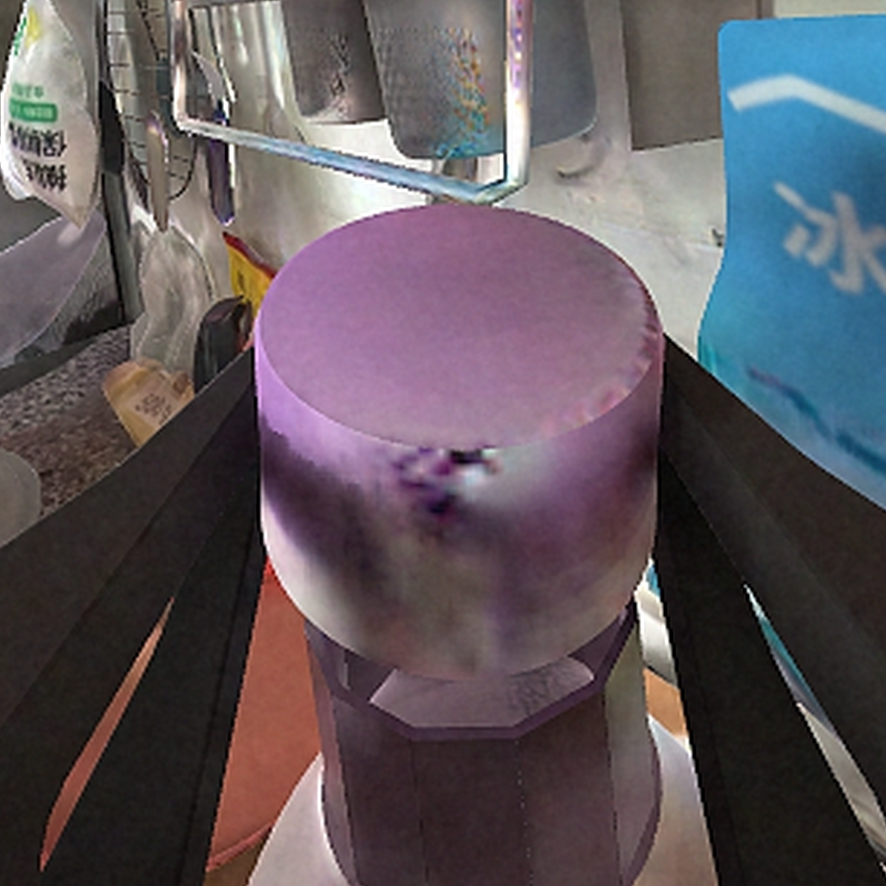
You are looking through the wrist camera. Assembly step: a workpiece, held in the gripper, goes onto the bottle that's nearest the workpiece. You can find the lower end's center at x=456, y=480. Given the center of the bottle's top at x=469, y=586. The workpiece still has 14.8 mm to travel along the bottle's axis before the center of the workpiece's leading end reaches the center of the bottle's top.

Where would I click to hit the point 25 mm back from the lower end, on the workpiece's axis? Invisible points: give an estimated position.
x=456, y=315
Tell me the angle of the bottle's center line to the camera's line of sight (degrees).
50°
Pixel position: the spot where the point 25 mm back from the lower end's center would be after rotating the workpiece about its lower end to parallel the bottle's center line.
x=435, y=293
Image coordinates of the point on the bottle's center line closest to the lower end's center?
x=457, y=480
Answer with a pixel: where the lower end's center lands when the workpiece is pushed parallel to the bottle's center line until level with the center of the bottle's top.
x=468, y=586
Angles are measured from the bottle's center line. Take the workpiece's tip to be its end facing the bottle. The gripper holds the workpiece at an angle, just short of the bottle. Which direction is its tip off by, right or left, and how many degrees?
Left, 5 degrees
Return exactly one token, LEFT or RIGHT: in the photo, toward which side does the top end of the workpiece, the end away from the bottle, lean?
RIGHT
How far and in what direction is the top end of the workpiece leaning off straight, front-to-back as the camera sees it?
13° toward the camera
